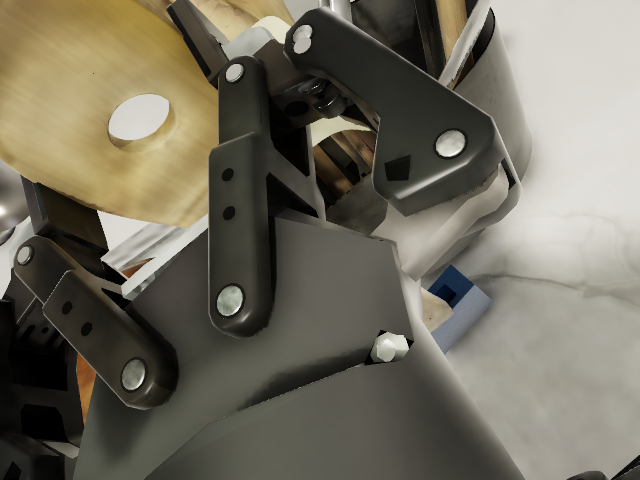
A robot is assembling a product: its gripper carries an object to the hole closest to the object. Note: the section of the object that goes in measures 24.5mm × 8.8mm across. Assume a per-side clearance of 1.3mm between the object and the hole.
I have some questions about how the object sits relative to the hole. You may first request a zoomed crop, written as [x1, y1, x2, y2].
[360, 240, 490, 370]
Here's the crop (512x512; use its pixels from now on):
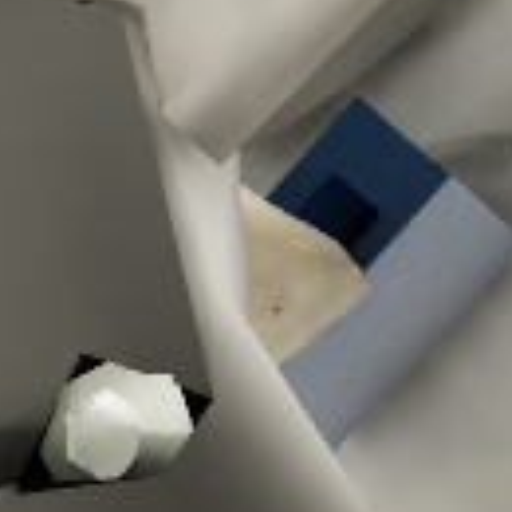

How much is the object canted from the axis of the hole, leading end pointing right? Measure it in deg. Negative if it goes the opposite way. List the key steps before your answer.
Leading end at (303, 316)
10 mm back along its center line: (280, 302)
If it were straight, that would be at (281, 302)
The difference has a component of 0.4 px left
At about 6.09 px/mm, that's 0.4 / 6.09 = 0.1 mm
Its rear end leans asin(0.1 / 10) = 1° that way, so its leading end points right
Final answer: 1

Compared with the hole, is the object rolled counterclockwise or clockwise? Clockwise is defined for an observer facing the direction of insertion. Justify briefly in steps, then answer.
Across its leading end, its midline runs from (251, 359) to (355, 272)
Matched to the hole, that would run from (257, 366) to (348, 265)
So it's rolled about 9° clockwise
Final answer: Clockwise

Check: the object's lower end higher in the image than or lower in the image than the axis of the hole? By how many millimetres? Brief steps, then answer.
Leading end at (303, 316), hole at (302, 253)
Gap along the axis ≈ 3.4 mm
Pushed straight in, it lands at (310, 320)
Its miss has a component of 68.3 px toward the bottom of the picture
Scale that way ≈ 5.97 px/mm
Offset = 68.3 / 5.97 = 11.4 mm
Final answer: Lower, 11.4 mm
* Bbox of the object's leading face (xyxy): [236, 253, 371, 379]
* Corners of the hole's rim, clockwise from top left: (333, 170), (381, 213), (270, 336), (224, 292)
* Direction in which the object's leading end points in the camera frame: [0.51, 0.33, 0.80]
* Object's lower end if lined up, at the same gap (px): (294, 248)
